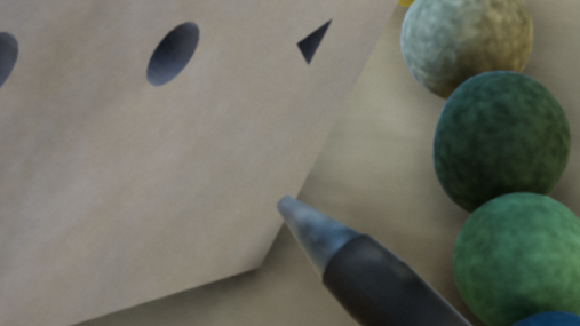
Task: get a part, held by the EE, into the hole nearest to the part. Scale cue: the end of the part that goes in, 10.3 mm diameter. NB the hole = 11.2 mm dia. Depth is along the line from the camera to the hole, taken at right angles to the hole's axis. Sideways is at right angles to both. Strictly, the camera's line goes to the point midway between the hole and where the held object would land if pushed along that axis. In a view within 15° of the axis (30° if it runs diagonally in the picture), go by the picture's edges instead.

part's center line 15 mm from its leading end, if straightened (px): x=365, y=262
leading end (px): x=282, y=201
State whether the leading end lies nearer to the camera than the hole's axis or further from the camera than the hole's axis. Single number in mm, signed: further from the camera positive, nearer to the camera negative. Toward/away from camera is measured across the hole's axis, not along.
-5.4
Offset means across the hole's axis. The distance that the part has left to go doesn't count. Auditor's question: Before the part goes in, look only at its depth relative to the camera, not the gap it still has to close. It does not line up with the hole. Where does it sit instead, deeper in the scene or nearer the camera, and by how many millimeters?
Nearer the camera, 5.4 mm
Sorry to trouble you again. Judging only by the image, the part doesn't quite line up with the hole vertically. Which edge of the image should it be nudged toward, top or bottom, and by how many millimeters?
Top, 7.9 mm
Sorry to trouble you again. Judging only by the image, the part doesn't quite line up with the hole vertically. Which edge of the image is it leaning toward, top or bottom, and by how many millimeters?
Bottom, 7.9 mm
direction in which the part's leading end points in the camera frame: [-0.71, -0.55, 0.44]
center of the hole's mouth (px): x=173, y=54
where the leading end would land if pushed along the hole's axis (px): x=127, y=87
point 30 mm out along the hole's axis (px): x=326, y=163
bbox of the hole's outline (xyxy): [146, 21, 199, 86]
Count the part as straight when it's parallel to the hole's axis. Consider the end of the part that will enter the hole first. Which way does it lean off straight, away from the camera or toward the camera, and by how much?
Away from the camera, 4.6°
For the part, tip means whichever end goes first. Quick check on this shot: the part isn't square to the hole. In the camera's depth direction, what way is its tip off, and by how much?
Away from the camera, 4.6°
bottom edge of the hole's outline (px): x=150, y=84
